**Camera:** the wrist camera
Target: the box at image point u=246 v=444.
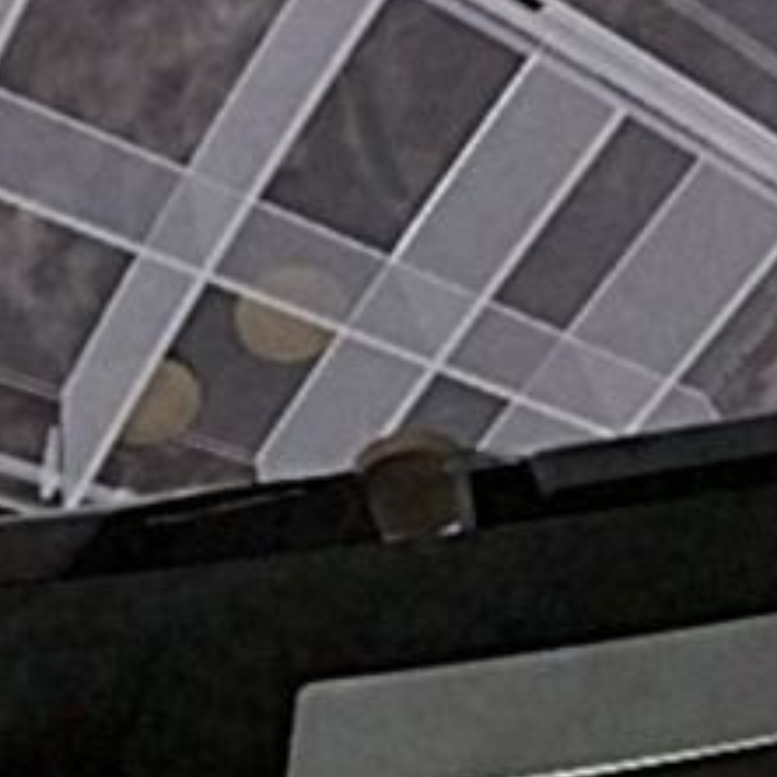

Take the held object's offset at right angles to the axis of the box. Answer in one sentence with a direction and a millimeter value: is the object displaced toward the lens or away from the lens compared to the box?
It is displaced 5 mm away from the lens.
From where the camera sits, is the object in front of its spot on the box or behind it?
behind
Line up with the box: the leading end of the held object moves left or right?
left
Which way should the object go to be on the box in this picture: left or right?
left
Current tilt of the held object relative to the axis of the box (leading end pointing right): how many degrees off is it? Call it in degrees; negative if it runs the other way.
10
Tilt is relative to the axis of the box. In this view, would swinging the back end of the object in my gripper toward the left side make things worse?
Yes
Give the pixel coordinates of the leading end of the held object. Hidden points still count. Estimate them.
[411, 464]
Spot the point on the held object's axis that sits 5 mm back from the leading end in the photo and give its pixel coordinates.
[414, 500]
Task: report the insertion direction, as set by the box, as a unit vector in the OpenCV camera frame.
[-0.30, -0.59, 0.75]
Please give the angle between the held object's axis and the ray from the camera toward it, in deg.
44°
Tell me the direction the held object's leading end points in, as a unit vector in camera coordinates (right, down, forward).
[-0.14, -0.63, 0.77]
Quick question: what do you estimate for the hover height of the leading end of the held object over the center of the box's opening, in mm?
3 mm
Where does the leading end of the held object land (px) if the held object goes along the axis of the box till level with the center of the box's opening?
[403, 441]
